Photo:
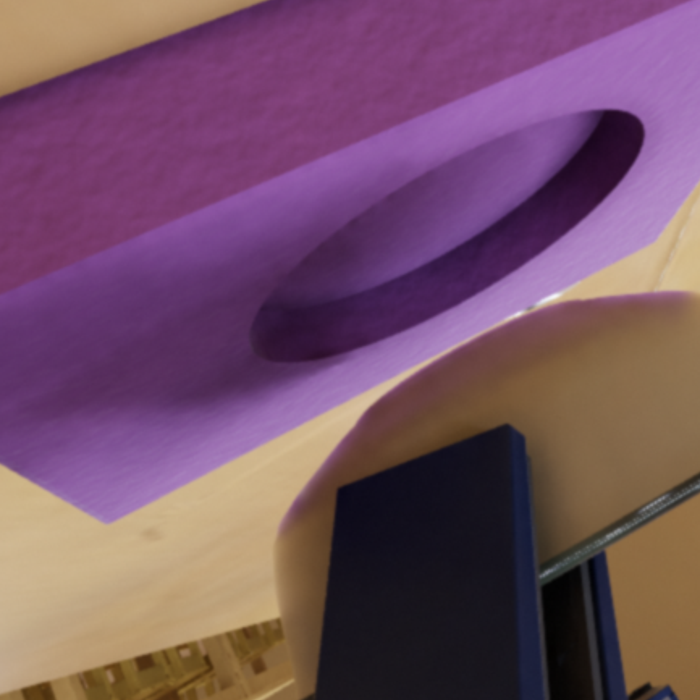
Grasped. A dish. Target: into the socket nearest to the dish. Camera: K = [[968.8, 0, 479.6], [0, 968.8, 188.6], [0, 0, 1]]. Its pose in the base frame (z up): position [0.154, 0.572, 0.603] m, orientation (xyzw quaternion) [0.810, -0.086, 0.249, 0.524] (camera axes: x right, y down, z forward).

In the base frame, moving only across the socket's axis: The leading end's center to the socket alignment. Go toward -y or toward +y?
-y
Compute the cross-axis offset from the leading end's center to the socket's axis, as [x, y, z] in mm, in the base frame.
[11.7, -11.5, 0.0]
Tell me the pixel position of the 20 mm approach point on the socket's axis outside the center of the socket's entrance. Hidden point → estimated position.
(508, 333)
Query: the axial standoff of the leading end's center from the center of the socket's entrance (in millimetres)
24.9
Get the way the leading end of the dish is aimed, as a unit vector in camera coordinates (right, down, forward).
[-0.47, -0.82, 0.33]
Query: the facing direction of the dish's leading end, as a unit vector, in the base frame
[0.03, 0.00, -1.00]
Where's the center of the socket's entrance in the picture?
(456, 246)
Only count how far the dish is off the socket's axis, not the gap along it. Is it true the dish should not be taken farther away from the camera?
No
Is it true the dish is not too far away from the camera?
Yes
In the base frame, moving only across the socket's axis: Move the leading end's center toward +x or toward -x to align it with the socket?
+x
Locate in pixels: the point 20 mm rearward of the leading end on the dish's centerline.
(531, 474)
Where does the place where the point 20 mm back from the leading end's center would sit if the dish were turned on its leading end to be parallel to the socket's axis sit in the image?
(533, 473)
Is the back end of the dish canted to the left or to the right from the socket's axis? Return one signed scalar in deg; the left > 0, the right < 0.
1
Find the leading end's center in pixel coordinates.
(474, 368)
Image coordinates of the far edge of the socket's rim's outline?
(479, 293)
